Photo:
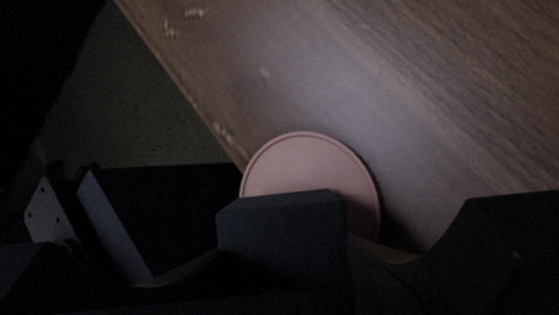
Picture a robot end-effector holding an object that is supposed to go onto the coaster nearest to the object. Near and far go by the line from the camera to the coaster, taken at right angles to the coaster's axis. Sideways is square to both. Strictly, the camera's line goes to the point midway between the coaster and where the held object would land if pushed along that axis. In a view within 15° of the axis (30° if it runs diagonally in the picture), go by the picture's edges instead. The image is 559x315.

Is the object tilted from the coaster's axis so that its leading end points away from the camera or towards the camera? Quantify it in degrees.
Away, 25°
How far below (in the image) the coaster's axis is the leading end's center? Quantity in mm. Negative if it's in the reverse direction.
12.6
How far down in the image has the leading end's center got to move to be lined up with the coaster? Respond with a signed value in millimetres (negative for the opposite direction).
-12.6
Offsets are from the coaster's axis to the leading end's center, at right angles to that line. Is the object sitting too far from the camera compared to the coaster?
Yes
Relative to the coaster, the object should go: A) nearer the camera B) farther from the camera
A
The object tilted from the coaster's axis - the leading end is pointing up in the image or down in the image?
Up
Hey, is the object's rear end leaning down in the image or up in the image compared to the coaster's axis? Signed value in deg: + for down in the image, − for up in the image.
11
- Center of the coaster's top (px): (301, 207)
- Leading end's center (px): (287, 237)
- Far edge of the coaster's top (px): (248, 232)
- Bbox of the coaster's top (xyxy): [242, 136, 374, 280]
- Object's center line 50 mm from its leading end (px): (285, 268)
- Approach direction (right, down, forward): [0.48, -0.02, 0.87]
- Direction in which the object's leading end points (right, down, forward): [0.04, 0.00, 1.00]
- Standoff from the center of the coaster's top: 16.0 mm
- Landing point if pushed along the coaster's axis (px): (299, 231)
